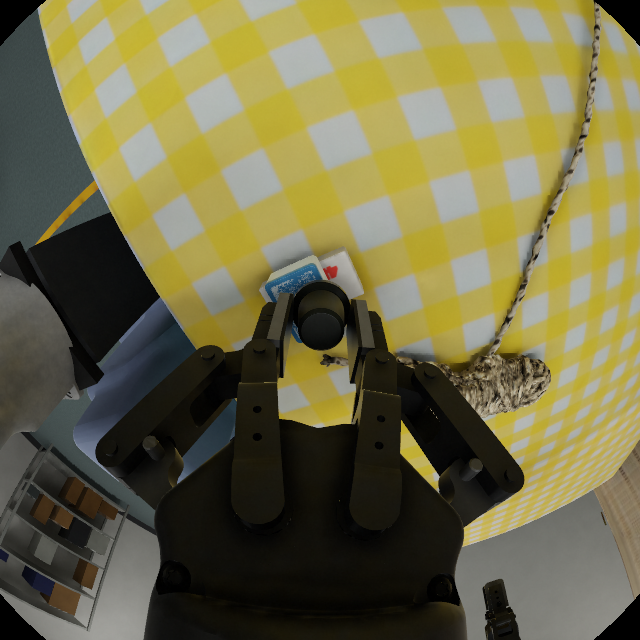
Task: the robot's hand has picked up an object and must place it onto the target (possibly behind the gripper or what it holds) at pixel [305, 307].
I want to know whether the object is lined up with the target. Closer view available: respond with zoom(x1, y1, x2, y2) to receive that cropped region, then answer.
zoom(210, 210, 390, 390)
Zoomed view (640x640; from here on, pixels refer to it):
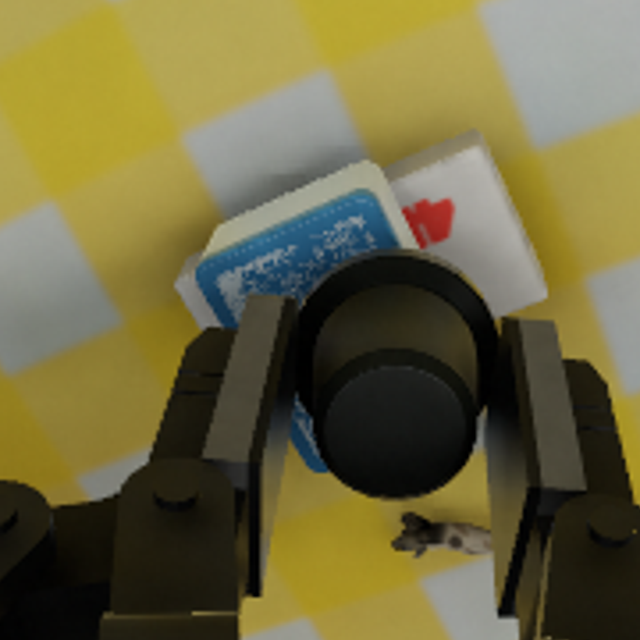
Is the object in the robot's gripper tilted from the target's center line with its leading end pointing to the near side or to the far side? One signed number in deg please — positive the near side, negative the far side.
-10.0
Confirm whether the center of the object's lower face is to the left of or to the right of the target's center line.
right
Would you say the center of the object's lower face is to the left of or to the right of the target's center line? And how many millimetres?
8.5 mm right
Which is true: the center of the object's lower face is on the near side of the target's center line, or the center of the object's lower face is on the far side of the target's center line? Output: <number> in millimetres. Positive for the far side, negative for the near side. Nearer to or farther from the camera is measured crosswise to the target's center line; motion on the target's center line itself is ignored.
-3.4
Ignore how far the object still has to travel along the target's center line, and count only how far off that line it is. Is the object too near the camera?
Yes
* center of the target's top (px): (339, 345)
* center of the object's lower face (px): (394, 345)
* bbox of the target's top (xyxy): [185, 187, 484, 480]
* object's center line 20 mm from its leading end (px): (394, 393)
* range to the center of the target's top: 16.2 cm
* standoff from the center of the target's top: 4.5 mm
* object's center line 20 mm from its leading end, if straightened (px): (390, 416)
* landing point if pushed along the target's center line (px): (394, 331)
